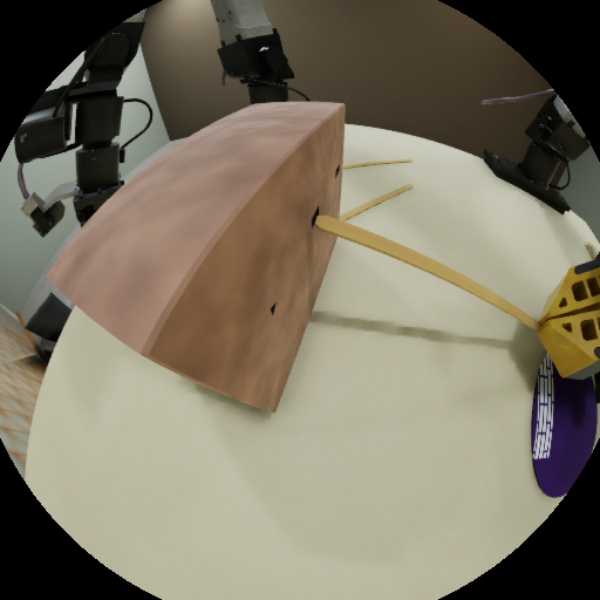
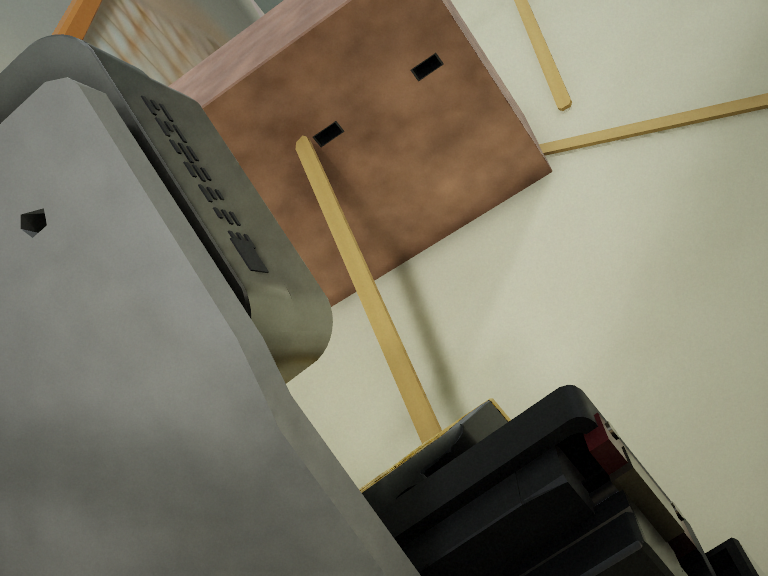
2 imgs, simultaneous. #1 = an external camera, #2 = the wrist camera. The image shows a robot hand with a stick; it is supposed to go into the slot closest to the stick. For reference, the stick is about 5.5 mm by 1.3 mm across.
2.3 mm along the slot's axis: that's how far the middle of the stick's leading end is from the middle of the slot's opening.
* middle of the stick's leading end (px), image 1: (315, 220)
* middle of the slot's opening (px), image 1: (315, 216)
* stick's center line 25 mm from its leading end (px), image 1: (387, 247)
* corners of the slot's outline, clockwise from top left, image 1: (318, 205), (318, 214), (312, 228), (312, 219)
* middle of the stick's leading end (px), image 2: (300, 139)
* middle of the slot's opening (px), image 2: (328, 134)
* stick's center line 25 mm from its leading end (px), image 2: (321, 186)
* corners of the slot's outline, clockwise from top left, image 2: (314, 136), (335, 122), (342, 131), (321, 145)
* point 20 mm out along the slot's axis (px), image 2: (330, 163)
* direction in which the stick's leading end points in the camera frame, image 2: [-0.31, -0.68, 0.66]
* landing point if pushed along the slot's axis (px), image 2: (300, 136)
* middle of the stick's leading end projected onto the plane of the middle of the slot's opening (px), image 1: (308, 219)
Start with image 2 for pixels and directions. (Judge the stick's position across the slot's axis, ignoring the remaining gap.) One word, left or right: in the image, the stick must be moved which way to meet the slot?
right
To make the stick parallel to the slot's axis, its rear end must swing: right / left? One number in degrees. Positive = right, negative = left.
-13.7
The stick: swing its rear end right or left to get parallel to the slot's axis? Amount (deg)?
left, 13.7°
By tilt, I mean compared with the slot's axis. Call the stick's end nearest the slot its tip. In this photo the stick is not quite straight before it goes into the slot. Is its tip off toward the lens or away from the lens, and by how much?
Toward the lens, 9.6°
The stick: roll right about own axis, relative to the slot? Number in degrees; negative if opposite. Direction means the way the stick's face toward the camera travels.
-11.4
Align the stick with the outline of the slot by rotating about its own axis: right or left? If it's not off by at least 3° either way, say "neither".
right
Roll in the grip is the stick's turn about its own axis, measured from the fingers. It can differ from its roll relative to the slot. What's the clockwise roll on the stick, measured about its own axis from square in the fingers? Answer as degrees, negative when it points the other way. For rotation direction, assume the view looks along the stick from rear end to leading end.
-8.8
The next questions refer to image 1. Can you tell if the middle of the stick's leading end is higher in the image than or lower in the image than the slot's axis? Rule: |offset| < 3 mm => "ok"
ok
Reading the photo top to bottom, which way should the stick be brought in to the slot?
Toward the top
